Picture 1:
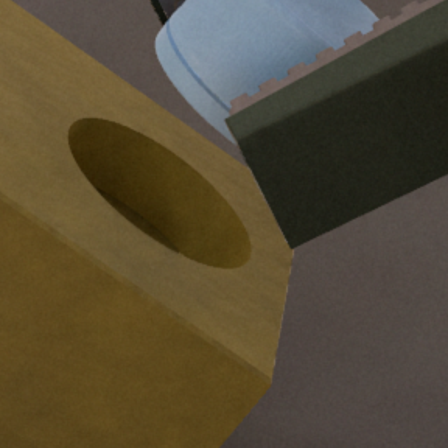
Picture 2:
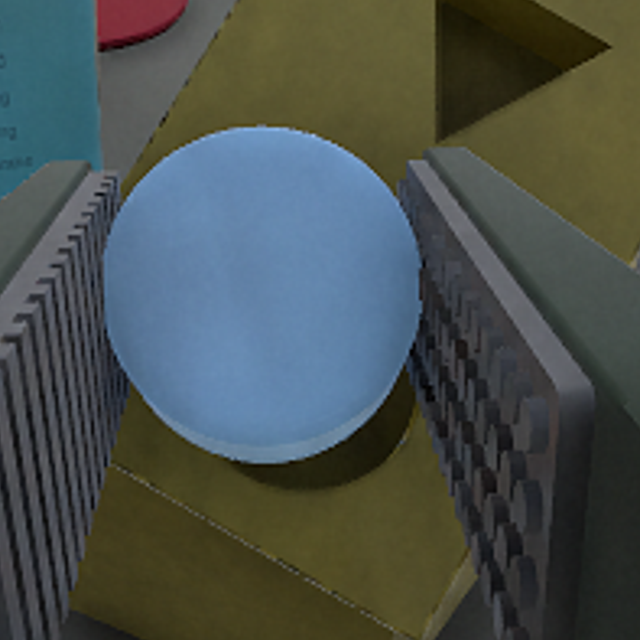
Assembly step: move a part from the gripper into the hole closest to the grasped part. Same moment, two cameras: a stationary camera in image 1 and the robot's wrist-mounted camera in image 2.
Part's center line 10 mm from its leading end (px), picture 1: [288, 53]
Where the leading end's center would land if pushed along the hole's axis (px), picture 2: [266, 356]
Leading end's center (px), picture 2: [265, 322]
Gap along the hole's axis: 20 mm
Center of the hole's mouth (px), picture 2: [304, 366]
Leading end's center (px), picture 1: [244, 106]
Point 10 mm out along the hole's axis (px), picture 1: [200, 140]

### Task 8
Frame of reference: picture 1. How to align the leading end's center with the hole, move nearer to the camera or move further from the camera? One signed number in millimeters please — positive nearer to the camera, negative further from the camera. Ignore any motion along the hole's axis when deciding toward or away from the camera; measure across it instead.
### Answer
-5

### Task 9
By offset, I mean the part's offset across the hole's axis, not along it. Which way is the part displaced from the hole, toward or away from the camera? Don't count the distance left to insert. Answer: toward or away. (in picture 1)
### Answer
toward
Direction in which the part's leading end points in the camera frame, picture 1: [-0.61, 0.71, 0.34]
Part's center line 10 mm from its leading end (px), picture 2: [263, 302]

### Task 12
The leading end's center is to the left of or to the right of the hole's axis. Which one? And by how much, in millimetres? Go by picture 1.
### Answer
Right, 2 mm

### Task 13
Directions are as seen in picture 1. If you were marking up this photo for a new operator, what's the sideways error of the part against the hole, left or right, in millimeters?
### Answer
Right, 2 mm
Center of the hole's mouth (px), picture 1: [161, 192]
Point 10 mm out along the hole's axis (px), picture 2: [306, 351]
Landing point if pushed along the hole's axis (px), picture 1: [164, 209]
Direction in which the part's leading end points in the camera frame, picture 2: [-0.03, 0.07, 1.00]

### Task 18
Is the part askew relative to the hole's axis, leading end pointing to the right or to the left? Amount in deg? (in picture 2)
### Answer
Right, 1°
